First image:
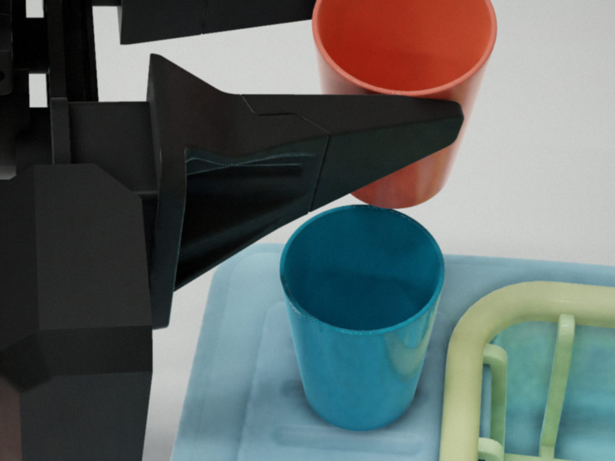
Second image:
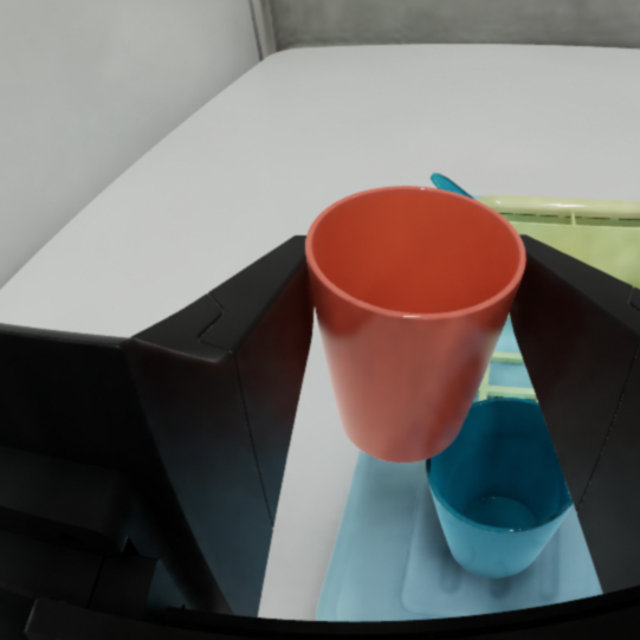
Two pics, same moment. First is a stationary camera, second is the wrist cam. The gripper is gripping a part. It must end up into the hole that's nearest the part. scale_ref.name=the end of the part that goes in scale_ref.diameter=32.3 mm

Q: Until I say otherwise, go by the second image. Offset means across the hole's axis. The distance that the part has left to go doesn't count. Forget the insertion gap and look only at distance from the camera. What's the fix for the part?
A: Move it toward the camera.

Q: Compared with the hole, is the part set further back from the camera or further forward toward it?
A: Further back

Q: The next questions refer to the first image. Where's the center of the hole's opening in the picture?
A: (362, 266)

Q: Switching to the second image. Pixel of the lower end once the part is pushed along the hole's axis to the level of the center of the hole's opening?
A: (404, 434)

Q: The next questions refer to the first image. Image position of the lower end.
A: (392, 159)

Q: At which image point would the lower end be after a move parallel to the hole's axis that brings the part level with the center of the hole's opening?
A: (391, 185)

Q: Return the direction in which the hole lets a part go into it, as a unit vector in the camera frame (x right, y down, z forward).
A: [0.02, 0.64, 0.77]

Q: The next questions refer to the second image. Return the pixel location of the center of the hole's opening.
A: (507, 459)

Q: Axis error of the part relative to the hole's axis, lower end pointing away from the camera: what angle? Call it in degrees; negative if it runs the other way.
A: -1

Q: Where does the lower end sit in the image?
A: (400, 412)

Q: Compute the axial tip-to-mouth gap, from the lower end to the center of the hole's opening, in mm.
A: 10 mm

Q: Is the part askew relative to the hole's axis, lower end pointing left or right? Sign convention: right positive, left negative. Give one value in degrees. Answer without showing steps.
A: -8

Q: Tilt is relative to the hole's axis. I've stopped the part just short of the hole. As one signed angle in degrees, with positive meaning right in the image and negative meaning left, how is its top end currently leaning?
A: 8°

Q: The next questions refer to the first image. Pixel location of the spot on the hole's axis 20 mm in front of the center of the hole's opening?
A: (362, 214)

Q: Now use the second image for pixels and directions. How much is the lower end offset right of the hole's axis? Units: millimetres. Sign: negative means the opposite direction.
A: -26

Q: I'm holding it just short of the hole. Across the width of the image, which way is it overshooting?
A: To the left.

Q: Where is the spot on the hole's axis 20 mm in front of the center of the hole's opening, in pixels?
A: (512, 415)

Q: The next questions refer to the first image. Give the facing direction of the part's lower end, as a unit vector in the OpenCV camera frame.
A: [0.00, 0.53, 0.85]

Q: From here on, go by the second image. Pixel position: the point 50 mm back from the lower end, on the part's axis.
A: (415, 253)

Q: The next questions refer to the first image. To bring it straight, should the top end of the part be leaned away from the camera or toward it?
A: Lean it 8 degrees away from the camera.

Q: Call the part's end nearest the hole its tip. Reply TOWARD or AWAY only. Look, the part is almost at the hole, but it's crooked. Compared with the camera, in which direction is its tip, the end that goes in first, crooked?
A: AWAY
